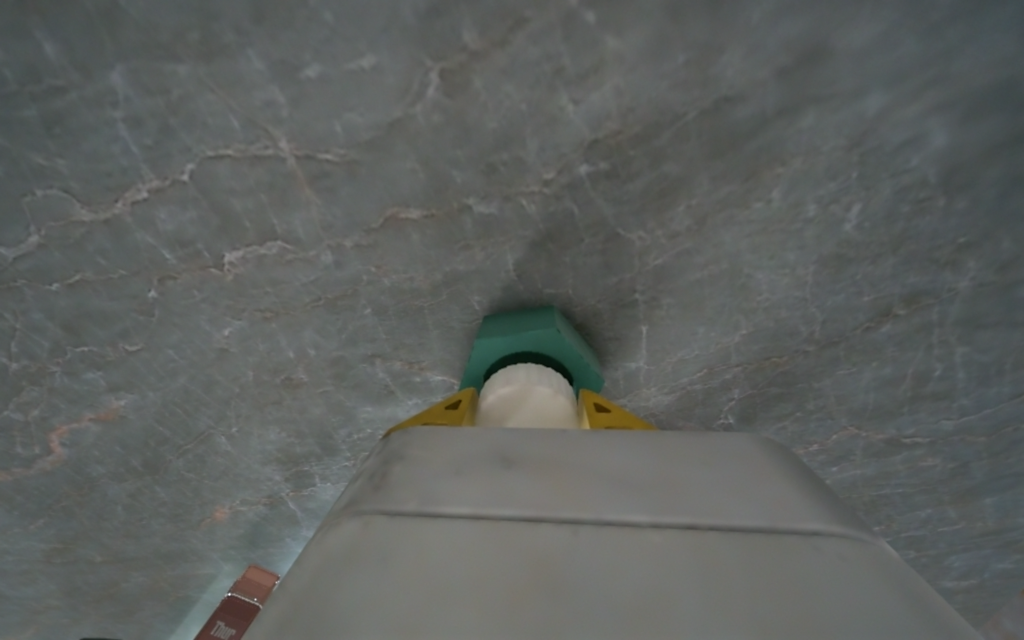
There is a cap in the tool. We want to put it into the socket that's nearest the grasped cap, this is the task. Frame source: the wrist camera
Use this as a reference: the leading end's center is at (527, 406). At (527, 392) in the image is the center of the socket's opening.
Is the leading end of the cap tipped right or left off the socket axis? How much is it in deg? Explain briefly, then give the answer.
Leading end at (527, 406)
10 mm back along its center line: (527, 421)
If it were straight, that would be at (526, 422)
The difference has a component of 0.3 px right
At about 2.5 px/mm, that's 0.3 / 2.5 = 0.1 mm
Its back end leans asin(0.1 / 10) = 1° that way, so its leading end points left
So: Left, 1°

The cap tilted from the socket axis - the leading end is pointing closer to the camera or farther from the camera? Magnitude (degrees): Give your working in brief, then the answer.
If it were straight, the cap would be seen about 39° from end-on
It's seen about 36° from end-on
Its back end leans 39 - 36 = 3° closer to the camera, so its leading end points farther from the camera
So: Farther, 3°

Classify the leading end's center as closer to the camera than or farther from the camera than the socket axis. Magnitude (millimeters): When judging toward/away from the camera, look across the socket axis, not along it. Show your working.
Leading end at (527, 406), socket at (527, 392)
Gap along the axis ≈ 6.8 mm
Pushed straight in, it lands at (527, 396)
Its miss has a component of 3.5 px farther from the camera
Scale that way ≈ 1.82 px/mm
Offset = 3.5 / 1.82 = 1.9 mm
So: Farther, 1.9 mm

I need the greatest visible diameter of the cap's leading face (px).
97 px

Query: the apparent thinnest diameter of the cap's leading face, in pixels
81 px

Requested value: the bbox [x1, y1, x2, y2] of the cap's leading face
[479, 363, 576, 444]

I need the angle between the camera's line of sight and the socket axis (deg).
37°
